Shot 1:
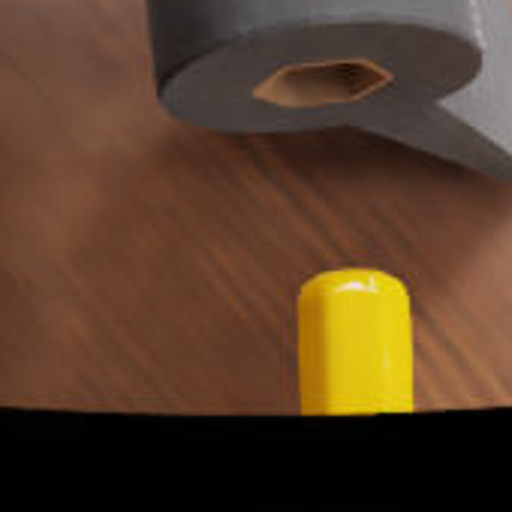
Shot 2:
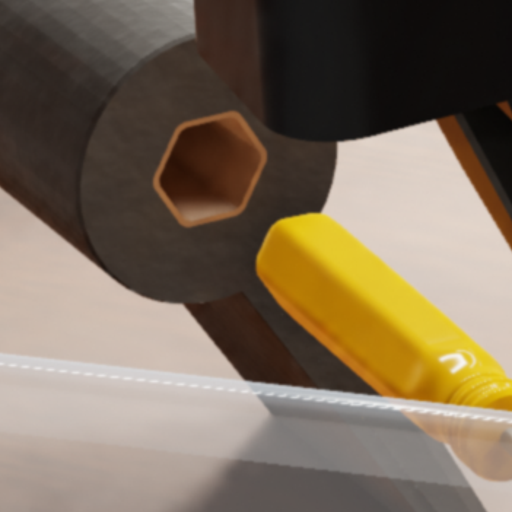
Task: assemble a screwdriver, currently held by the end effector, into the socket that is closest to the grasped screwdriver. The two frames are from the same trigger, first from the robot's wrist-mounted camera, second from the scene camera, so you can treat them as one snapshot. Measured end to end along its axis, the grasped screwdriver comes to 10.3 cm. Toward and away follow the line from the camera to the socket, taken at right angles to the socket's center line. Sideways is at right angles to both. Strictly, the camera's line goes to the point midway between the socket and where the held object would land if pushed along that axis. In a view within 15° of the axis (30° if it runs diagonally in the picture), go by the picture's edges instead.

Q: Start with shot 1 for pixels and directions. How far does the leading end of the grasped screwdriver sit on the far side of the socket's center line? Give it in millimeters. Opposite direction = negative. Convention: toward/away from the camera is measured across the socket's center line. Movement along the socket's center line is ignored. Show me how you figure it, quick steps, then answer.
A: Shot 1: leading end at x=352, y=272, socket at x=322, y=84
Shot 2: leading end at x=294, y=252, socket at x=210, y=169
Let g be the gap along the axis, d the offset away from shot 1's camera, and s the offset to the right in shot 1
s ≈ 0.2 mm
In shot 1 it looks 17.3 mm out along the axis: 0.94 g + 0.33 d = 17.3
In shot 2 it looks 1.6 mm across the axis (down is positive): 0.67 d - 0.74 s = 1.6
Solving: g = 17.5 mm, d = 2.6 mm
Answer: 2.6
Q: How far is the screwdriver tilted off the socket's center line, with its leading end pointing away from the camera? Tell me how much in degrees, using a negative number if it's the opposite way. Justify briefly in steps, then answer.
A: If it were straight, the screwdriver would be seen about 83° from end-on
It's seen about 79° from end-on
Its tail end leans 83 - 79 = 4° closer to the camera, so its leading end points farther from the camera
Answer: 4
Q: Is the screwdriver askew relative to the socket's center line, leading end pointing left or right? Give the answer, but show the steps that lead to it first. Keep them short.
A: Leading end at x=352, y=272
10 mm back along its center line: x=356, y=381
If it were straight, that would be at x=366, y=380
The difference has a component of 10.7 px left
At about 11.15 px/mm, that's 10.7 / 11.15 = 1.0 mm
Its tail end leans asin(1.0 / 10) = 6° that way, so its leading end points right
Answer: right
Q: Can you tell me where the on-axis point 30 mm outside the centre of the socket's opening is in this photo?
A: x=368, y=409
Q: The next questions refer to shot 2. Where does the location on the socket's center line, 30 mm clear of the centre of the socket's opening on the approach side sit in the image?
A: x=350, y=273
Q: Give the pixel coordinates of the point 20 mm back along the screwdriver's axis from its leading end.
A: x=372, y=319
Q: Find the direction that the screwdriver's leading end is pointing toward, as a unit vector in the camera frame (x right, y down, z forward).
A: [-0.33, -0.29, 0.90]
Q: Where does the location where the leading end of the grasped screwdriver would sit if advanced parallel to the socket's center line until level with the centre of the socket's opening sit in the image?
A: x=215, y=192
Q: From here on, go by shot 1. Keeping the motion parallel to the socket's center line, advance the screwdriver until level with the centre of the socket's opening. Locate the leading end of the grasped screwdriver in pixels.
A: x=326, y=92
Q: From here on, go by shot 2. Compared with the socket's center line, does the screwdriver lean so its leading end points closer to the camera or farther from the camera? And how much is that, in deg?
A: 6° farther
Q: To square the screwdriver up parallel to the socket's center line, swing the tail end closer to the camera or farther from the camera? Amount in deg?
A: 6° farther
